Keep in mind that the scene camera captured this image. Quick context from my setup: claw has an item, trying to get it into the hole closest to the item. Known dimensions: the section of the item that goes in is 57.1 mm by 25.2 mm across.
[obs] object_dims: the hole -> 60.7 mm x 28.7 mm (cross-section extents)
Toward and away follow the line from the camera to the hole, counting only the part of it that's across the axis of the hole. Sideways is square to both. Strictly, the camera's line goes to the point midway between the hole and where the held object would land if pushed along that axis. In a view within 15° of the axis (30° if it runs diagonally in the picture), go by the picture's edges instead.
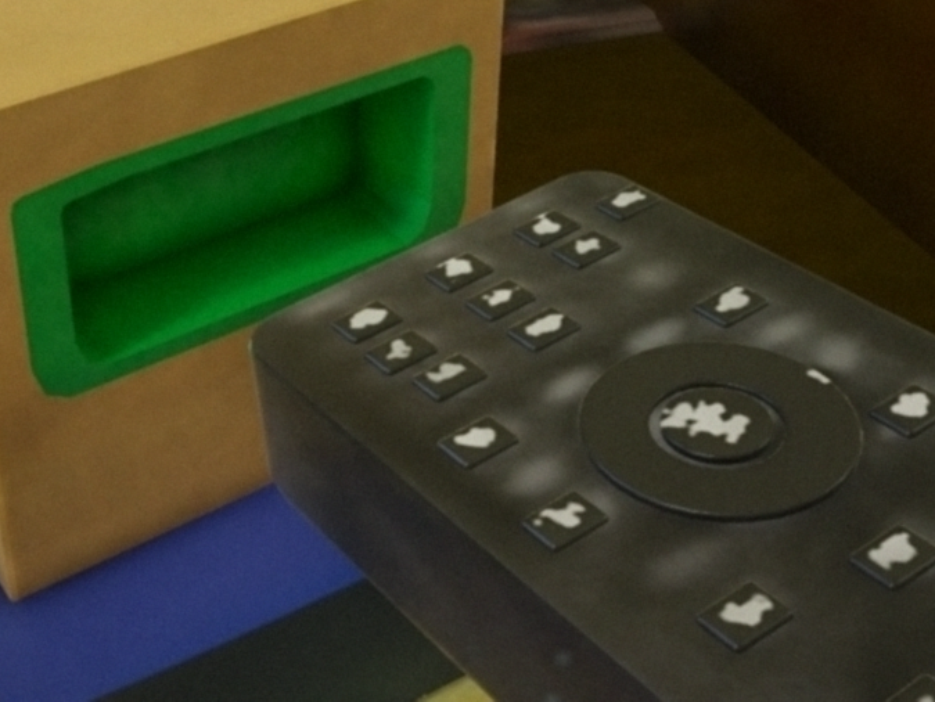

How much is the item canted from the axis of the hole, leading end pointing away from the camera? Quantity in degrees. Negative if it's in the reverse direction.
+3.0

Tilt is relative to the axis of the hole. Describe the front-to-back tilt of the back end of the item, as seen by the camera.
Leaning toward the camera

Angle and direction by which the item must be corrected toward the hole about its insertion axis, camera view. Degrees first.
3.9° clockwise

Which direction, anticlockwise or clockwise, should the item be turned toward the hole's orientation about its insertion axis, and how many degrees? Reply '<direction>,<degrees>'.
clockwise,3.9

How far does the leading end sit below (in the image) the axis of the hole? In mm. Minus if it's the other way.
-4.3

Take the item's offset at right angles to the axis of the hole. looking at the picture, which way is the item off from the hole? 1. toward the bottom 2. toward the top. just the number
2

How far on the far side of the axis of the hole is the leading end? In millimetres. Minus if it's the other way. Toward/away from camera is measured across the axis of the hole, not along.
+3.6

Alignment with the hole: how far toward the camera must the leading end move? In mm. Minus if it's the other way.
+3.6

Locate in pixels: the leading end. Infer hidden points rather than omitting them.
(428, 314)

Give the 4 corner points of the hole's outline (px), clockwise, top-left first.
(58, 199), (435, 71), (430, 236), (79, 375)

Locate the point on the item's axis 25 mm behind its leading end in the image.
(562, 408)

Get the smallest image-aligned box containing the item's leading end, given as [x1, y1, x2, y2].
[242, 162, 585, 473]

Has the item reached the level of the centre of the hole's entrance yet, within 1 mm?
No

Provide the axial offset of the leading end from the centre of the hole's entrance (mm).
30.9 mm

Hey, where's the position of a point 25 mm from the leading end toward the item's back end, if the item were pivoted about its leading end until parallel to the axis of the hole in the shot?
(560, 420)

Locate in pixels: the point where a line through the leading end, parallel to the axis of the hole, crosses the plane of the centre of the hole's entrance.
(295, 207)

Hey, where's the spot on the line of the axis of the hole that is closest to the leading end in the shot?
(392, 328)
